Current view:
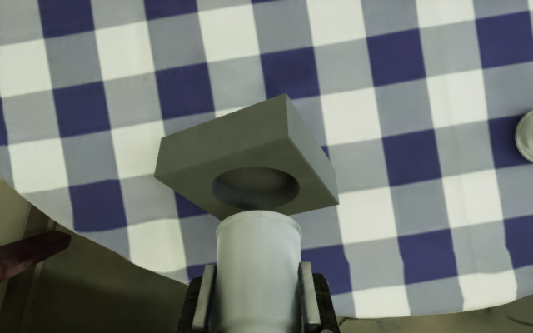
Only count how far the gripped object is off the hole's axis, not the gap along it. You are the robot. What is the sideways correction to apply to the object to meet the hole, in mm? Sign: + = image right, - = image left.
-2 mm
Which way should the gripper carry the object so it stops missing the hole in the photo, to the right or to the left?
It should carry it to the left.
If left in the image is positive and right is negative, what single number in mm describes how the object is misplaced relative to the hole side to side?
-2 mm
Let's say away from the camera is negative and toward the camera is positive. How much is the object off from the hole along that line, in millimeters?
-7 mm
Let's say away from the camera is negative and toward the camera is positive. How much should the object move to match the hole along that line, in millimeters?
+7 mm
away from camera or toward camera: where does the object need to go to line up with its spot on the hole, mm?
toward camera, 7 mm
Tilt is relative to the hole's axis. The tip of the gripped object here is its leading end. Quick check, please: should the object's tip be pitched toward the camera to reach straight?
Yes
